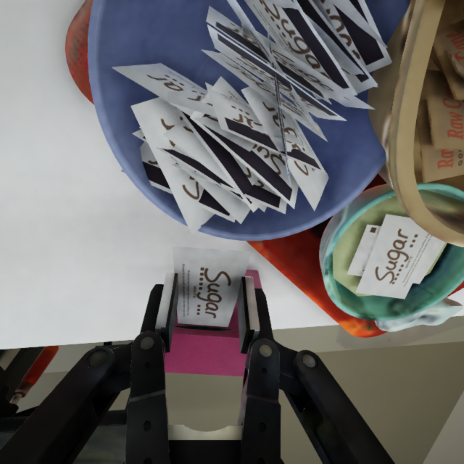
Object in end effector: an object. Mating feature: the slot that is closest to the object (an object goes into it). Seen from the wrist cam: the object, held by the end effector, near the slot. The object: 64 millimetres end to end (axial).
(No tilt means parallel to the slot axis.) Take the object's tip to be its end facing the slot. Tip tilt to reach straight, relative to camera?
8° toward the camera.
